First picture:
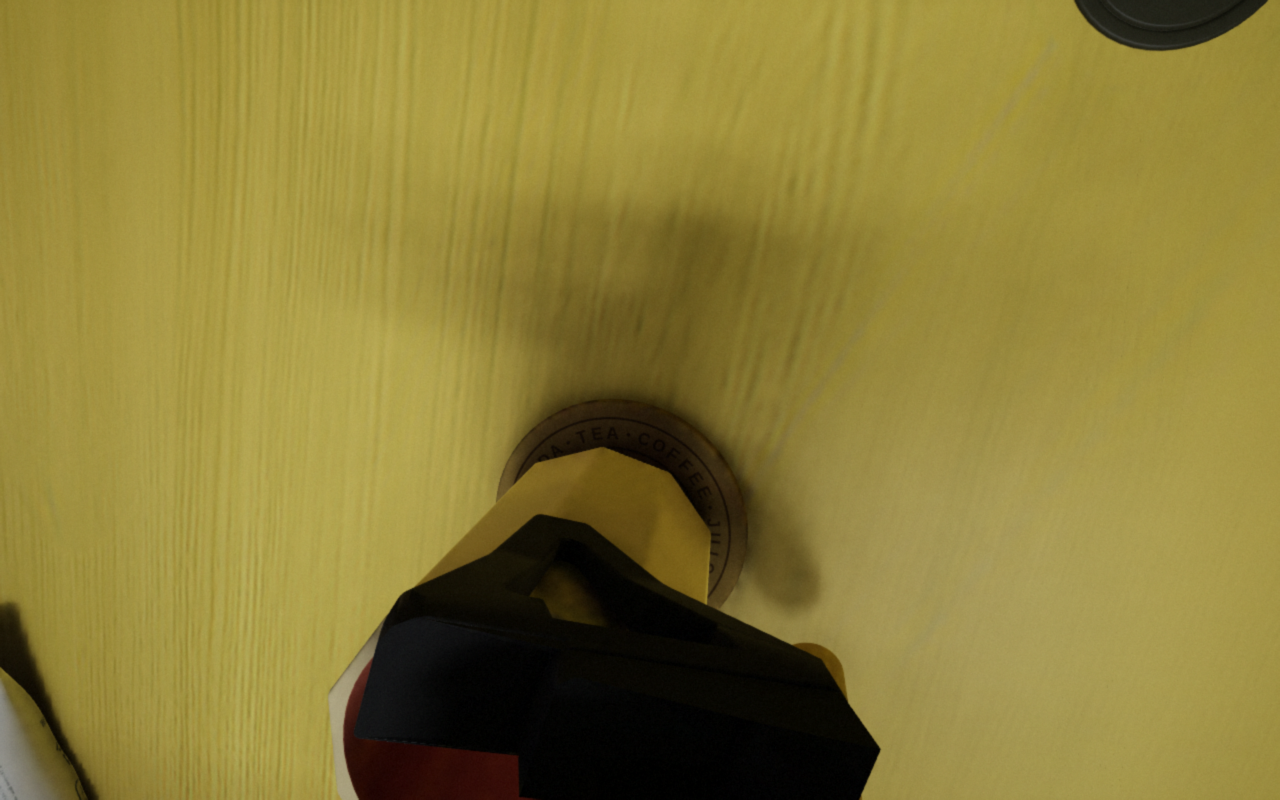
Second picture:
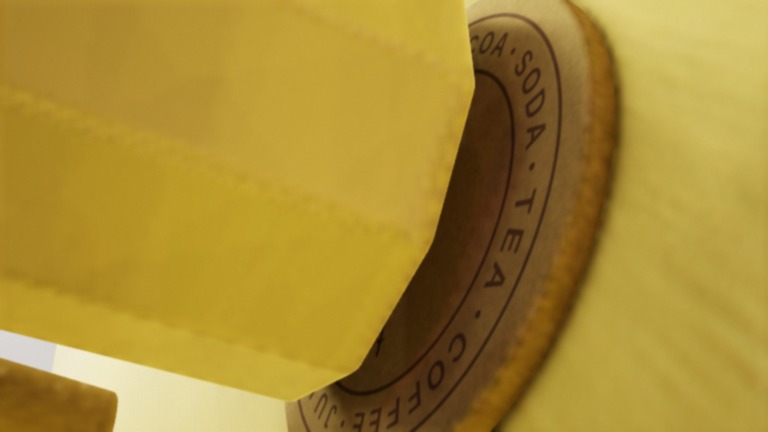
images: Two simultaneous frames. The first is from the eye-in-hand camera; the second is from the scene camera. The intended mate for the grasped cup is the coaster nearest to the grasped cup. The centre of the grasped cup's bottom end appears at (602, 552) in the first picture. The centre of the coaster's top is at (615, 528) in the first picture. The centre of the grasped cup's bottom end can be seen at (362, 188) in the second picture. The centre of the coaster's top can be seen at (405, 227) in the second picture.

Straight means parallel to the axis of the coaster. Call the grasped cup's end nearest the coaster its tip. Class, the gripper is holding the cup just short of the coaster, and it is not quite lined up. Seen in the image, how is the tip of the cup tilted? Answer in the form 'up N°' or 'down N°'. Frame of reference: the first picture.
up 2°
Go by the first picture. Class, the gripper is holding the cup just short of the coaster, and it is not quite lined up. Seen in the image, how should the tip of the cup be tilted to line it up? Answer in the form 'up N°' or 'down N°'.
down 2°
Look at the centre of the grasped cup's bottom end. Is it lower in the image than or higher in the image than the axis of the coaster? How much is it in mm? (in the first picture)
lower, 5.8 mm
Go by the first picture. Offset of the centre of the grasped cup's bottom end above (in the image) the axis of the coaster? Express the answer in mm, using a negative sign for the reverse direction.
-5.8
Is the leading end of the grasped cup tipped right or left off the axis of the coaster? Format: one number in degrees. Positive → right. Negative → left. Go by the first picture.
-4
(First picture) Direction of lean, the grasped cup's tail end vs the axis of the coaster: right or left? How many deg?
right, 4 degrees
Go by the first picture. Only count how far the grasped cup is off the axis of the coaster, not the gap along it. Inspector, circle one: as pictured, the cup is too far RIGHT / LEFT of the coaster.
Left
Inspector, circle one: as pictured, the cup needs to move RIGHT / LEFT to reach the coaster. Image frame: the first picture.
Right
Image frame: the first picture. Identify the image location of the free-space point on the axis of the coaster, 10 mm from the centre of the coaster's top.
(608, 539)
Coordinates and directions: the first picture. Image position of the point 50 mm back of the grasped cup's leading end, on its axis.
(567, 629)
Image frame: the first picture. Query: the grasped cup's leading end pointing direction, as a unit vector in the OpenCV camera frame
[0.15, -0.23, 0.96]
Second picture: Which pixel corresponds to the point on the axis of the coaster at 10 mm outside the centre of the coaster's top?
(359, 206)
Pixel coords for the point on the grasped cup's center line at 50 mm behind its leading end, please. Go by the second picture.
(93, 89)
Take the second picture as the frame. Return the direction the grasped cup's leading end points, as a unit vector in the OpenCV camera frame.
[0.88, 0.32, 0.35]
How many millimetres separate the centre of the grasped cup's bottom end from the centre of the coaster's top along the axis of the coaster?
8.7 mm
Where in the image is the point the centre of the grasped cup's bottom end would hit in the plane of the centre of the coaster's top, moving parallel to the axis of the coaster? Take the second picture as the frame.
(402, 206)
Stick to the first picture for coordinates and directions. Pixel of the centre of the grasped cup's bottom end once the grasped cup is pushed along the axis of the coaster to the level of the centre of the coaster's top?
(608, 542)
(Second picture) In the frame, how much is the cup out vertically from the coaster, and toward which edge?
3.3 mm, toward the top edge
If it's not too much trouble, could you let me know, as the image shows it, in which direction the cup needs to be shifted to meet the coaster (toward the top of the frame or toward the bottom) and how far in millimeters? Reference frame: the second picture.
Toward the bottom of the frame, 3.3 mm
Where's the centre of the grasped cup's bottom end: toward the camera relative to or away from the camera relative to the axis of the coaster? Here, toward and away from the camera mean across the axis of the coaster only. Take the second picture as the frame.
away
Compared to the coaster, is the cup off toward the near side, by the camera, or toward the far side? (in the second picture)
Toward the far side, 5.6 mm.
